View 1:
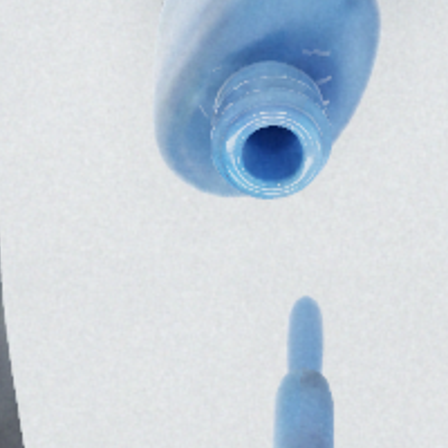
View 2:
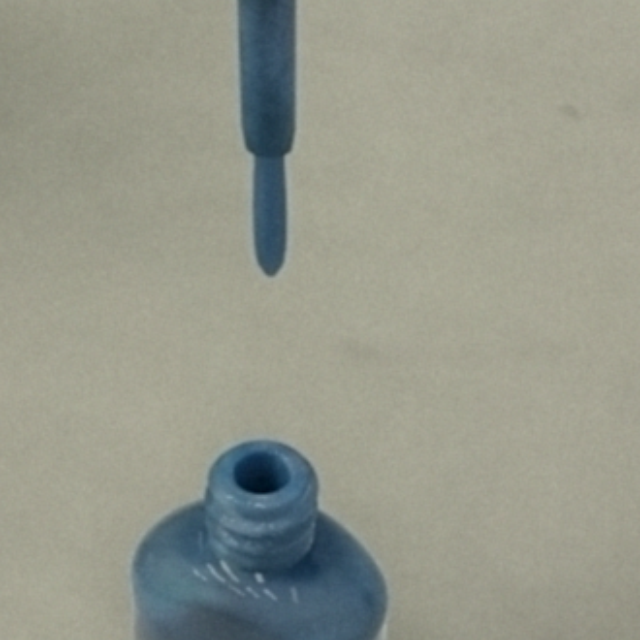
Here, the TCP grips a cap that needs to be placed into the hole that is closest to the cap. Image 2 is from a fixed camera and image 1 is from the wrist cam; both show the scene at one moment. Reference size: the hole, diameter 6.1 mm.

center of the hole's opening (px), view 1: (272, 154)
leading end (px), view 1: (306, 302)
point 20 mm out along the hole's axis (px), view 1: (280, 249)
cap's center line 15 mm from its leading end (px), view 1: (303, 400)
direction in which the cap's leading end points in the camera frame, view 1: [0.02, -0.47, 0.88]
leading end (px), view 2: (270, 272)
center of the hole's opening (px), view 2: (262, 472)
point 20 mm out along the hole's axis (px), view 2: (263, 337)
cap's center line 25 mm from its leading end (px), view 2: (267, 22)
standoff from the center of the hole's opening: 29.7 mm
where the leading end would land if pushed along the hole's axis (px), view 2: (267, 484)
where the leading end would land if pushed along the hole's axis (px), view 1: (290, 153)
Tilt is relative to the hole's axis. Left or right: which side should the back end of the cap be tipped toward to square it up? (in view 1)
Right
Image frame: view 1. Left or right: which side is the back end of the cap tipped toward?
Left
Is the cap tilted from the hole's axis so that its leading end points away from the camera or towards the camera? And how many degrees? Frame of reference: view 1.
0 degrees
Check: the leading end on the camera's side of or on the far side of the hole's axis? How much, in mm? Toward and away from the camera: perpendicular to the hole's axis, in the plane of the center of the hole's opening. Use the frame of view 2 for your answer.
camera's side, 1.8 mm
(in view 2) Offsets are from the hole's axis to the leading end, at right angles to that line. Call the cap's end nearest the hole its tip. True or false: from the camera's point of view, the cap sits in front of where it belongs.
True
